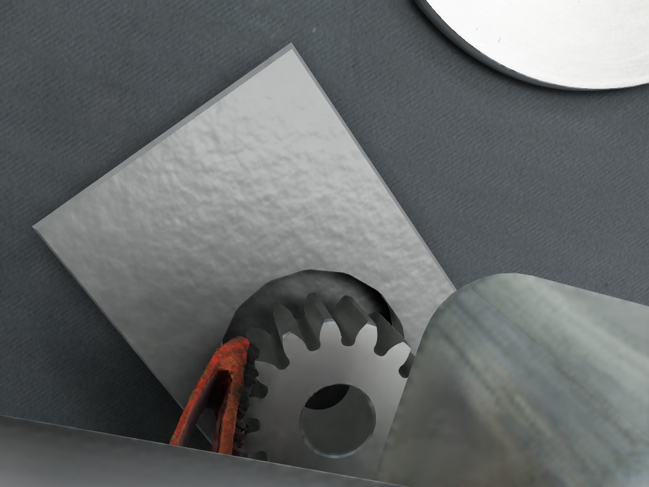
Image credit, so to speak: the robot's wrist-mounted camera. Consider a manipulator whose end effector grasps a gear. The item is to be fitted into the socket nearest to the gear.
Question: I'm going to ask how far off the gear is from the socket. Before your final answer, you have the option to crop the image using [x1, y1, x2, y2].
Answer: [170, 107, 550, 487]
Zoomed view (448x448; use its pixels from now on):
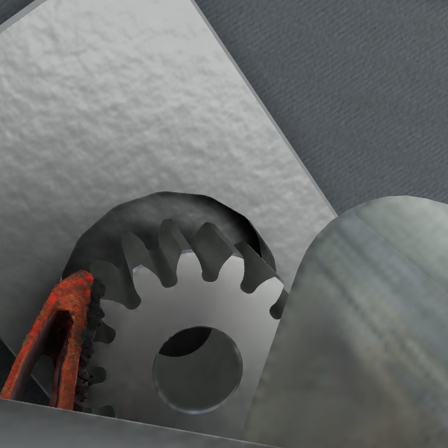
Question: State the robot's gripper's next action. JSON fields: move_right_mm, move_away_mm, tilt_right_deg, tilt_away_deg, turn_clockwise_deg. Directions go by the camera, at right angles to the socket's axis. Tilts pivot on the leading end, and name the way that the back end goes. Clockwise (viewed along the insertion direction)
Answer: {"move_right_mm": 0.1, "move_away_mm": -3.0, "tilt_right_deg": -3, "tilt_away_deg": 2, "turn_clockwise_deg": 0}
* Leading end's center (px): [176, 320]
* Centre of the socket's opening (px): [170, 300]
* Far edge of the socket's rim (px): [199, 398]
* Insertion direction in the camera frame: [-0.12, -0.18, 0.98]
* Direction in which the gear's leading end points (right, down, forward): [-0.15, -0.14, 0.98]
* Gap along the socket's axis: 4 mm
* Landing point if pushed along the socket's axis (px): [174, 313]
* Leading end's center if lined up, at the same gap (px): [172, 307]
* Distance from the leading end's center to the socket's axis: 3 mm
